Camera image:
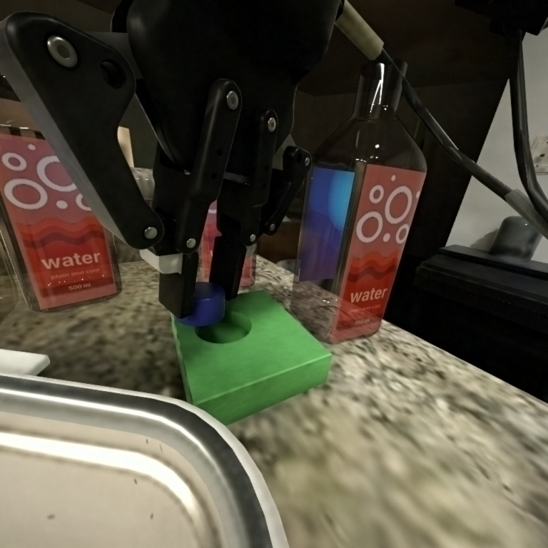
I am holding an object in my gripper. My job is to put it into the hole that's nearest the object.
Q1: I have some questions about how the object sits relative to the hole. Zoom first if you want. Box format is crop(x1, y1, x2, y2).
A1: crop(120, 240, 290, 410)
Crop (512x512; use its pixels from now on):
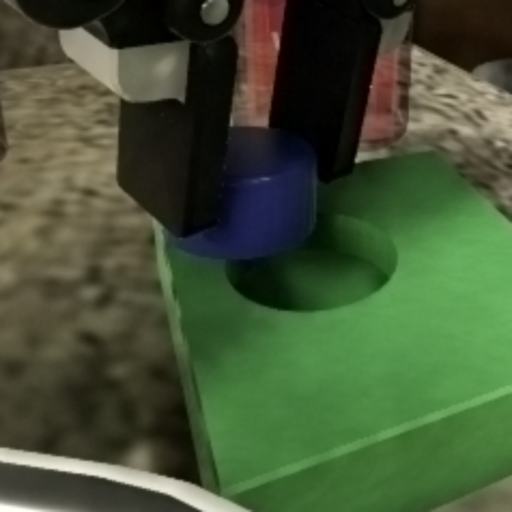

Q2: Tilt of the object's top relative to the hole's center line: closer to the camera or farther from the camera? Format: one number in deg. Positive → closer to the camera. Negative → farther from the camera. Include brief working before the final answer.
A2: If it were straight, the object would be seen about 59° from end-on
It's seen about 62° from end-on
Its top leans 62 - 59 = 3° farther from the camera, so its bottom points closer to the camera
Answer: -3

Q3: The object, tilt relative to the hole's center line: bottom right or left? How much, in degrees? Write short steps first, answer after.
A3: Bottom at x=241, y=221
10 mm back along its center line: x=241, y=178
If it were straight, that would be at x=239, y=179
The difference has a component of 2.4 px right
At about 5.06 px/mm, that's 2.4 / 5.06 = 0.5 mm
Its top leans asin(0.5 / 10) = 3° that way, so its bottom points left
Answer: 3 degrees left

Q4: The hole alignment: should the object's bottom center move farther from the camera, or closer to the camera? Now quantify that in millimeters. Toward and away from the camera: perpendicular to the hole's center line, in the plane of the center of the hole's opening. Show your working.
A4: Bottom at x=241, y=221, hole at x=313, y=256
Gap along the axis ≈ 3.4 mm
Pushed straight in, it lands at x=241, y=234
Its miss has a component of 27.4 px farther from the camera
Scale that way ≈ 2.66 px/mm
Offset = 27.4 / 2.66 = 10.3 mm
Answer: 10.3 mm closer
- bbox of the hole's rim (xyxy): [224, 213, 397, 311]
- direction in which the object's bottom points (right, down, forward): [-0.11, 0.95, 0.30]
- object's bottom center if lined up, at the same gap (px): x=313, y=242
